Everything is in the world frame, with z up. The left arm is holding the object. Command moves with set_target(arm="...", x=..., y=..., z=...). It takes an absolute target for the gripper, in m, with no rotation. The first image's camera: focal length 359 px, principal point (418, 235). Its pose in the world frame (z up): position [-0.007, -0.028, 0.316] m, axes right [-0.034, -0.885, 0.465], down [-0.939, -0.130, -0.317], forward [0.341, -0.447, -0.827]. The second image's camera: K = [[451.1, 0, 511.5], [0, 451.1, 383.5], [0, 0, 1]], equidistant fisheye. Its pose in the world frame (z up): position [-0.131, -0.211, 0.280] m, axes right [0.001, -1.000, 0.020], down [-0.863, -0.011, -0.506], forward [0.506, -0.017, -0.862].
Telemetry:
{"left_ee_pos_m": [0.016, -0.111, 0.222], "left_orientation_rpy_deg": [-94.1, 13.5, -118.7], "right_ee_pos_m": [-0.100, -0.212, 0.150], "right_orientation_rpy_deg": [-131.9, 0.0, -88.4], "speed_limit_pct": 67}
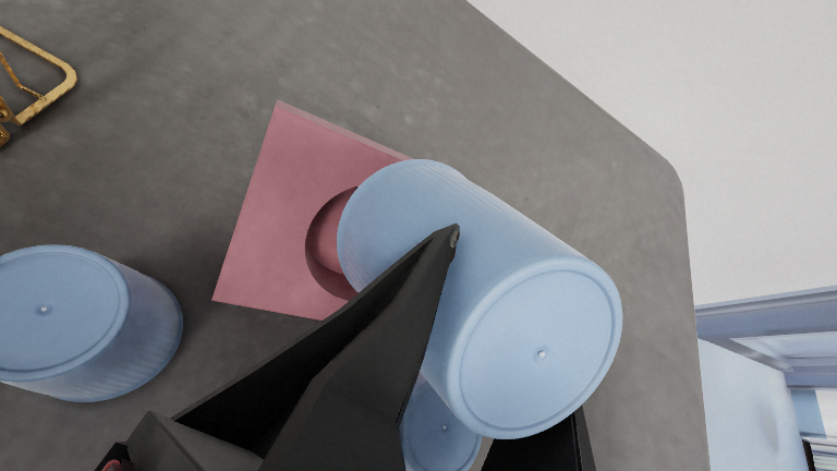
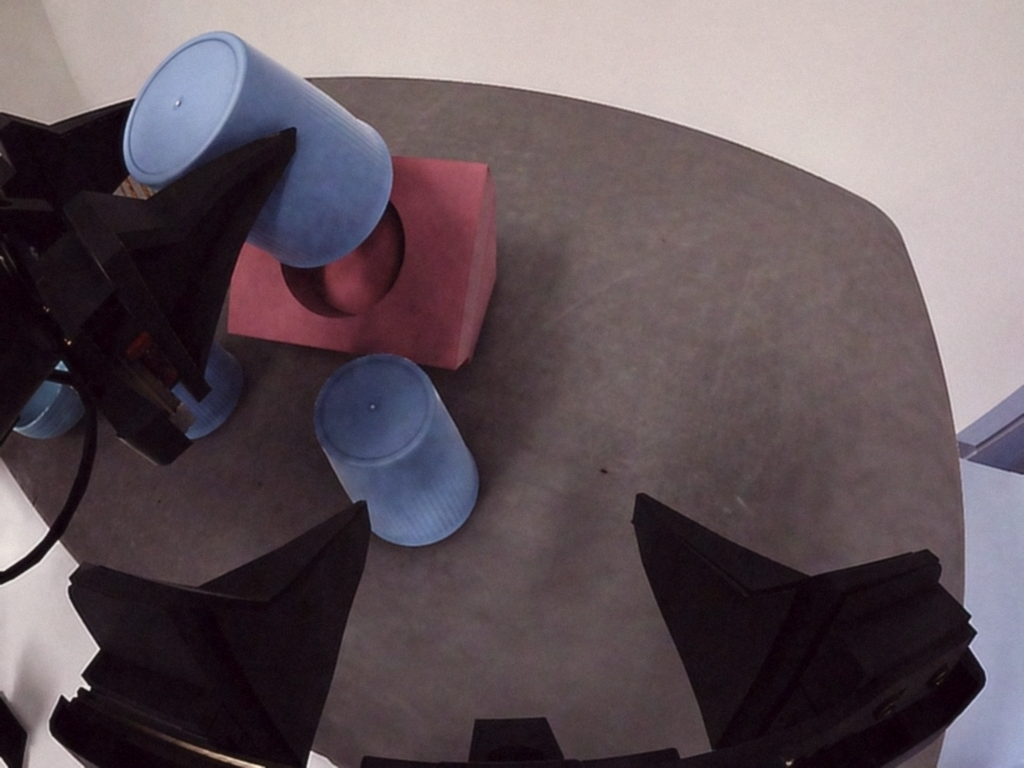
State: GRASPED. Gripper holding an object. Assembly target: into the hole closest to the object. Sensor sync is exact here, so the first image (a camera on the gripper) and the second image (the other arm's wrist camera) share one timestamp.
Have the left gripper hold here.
set_target(arm="left", x=0.016, y=-0.111, z=0.222)
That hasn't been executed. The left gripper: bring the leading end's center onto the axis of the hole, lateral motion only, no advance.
set_target(arm="left", x=-0.004, y=-0.104, z=0.203)
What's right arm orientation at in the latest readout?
[-131.9, 0.0, -88.4]
